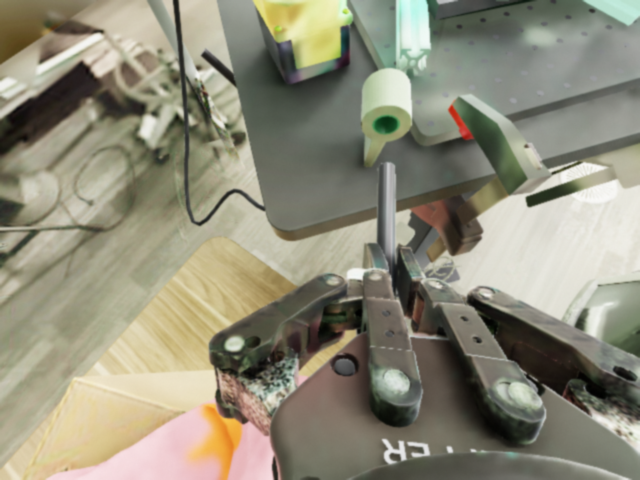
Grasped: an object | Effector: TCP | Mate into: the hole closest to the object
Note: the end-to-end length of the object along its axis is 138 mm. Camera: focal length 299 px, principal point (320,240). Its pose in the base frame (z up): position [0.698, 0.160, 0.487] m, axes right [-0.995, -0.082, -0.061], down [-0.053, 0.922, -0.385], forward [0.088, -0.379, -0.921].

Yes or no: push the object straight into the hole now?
Yes. It's lined up and straight, so guide it straight in.
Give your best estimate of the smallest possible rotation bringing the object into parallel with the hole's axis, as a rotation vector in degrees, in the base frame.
[-1, 0, 0]
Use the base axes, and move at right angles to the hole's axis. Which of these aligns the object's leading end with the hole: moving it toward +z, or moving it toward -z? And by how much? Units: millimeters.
-z, 0.4 mm
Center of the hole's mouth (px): (386,125)
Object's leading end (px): (386,166)
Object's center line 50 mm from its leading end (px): (386,234)
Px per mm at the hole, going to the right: 1.4
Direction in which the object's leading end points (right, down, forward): [0.09, -0.91, 0.39]
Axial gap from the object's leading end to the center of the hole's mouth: 35.6 mm
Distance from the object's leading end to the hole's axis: 0.4 mm
